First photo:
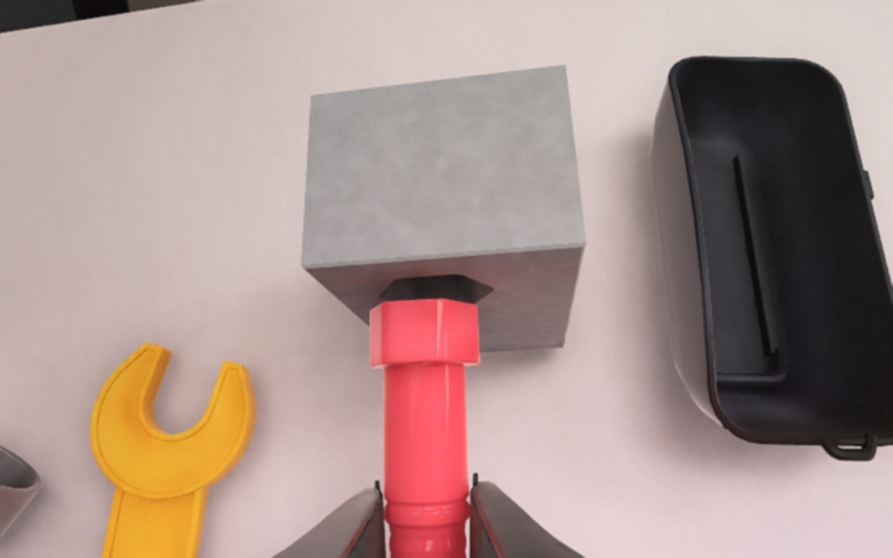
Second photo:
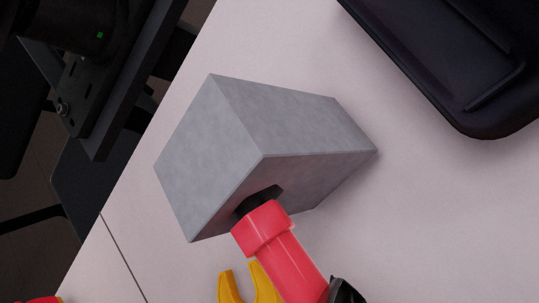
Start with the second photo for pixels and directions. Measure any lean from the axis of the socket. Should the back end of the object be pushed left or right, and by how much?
Left, 4°
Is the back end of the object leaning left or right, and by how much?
Right, 4°
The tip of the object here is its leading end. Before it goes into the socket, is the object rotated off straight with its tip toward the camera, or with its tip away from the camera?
It's rotated with its tip toward the camera.
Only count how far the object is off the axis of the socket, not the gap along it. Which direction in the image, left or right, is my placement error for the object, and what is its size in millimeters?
Left, 3.0 mm
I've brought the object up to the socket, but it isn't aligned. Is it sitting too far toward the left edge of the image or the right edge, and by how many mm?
The left edge, 3.0 mm
